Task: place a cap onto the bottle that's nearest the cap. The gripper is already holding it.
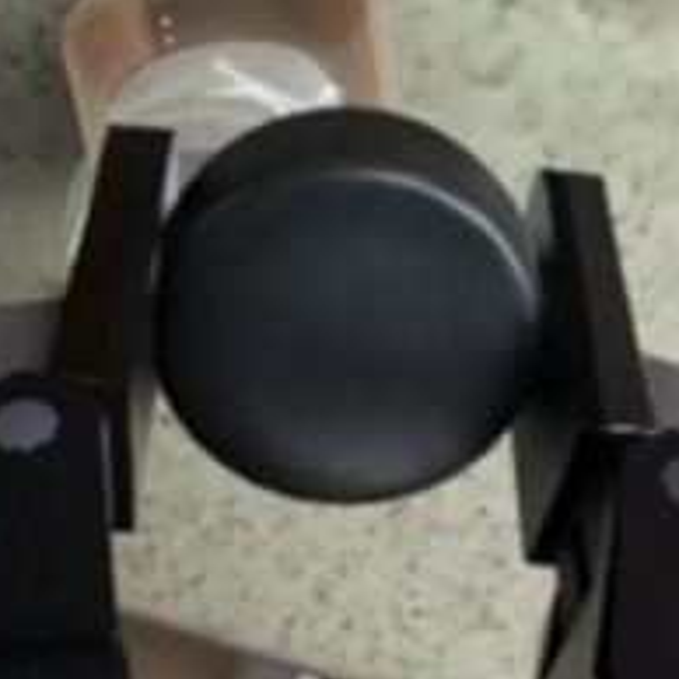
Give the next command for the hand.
Tilt the cap's back end 5.7° toward the camera, pivoting on its leading end. Move the cap 17 mm left and 6 mm away from the camera. Then push it straight on.
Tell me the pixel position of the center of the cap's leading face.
x=343, y=282
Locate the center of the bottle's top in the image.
x=198, y=276
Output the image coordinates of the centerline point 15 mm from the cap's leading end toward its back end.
x=347, y=344
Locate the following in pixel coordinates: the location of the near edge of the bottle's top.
x=209, y=150
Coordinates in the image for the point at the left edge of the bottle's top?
x=68, y=261
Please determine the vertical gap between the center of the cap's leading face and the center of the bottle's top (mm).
15 mm
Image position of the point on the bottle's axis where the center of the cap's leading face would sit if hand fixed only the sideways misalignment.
x=185, y=317
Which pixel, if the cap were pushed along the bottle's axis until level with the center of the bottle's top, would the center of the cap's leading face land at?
x=340, y=244
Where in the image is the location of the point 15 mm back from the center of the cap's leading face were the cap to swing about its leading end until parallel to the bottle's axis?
x=348, y=330
